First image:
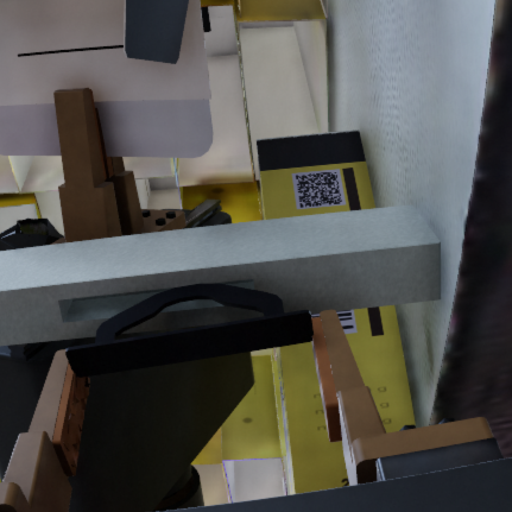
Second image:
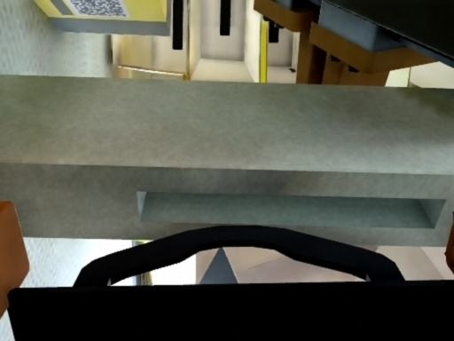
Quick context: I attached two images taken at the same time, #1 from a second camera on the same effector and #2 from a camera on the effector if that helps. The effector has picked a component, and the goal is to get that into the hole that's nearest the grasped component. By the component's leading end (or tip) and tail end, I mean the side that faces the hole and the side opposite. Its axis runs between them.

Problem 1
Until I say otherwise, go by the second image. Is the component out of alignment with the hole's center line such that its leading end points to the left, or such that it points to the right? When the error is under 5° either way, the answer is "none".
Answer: none

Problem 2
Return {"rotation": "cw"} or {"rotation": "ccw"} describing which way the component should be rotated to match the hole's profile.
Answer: {"rotation": "cw"}

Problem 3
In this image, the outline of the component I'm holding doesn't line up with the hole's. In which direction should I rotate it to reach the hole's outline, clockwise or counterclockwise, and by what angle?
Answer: Clockwise, 3°.

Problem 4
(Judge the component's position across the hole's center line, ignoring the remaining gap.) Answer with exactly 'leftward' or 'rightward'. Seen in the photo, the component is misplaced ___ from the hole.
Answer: leftward

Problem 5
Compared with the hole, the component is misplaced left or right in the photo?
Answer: Left

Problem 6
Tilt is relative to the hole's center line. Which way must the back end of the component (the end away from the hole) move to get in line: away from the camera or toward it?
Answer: Away from the camera

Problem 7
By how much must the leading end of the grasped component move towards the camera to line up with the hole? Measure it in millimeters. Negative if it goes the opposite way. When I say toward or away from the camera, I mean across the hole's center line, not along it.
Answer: 2.2
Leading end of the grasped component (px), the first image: [188, 287]
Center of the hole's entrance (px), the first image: [155, 301]
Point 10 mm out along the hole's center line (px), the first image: [152, 317]
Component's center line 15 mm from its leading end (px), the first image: [188, 322]
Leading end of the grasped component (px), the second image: [236, 228]
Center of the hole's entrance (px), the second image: [290, 210]
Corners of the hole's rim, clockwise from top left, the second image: [136, 191], [446, 199], [434, 228], [139, 221]
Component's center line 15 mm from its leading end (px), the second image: [238, 276]
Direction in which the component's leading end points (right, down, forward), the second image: [0.00, -0.38, 0.92]
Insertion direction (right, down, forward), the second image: [0.00, -0.59, 0.81]
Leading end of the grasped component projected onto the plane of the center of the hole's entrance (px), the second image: [236, 224]
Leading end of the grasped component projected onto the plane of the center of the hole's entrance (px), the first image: [188, 285]

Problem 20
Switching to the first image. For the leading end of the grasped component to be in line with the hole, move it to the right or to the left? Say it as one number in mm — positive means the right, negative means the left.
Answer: -8.4

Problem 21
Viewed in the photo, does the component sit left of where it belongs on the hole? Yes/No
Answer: No
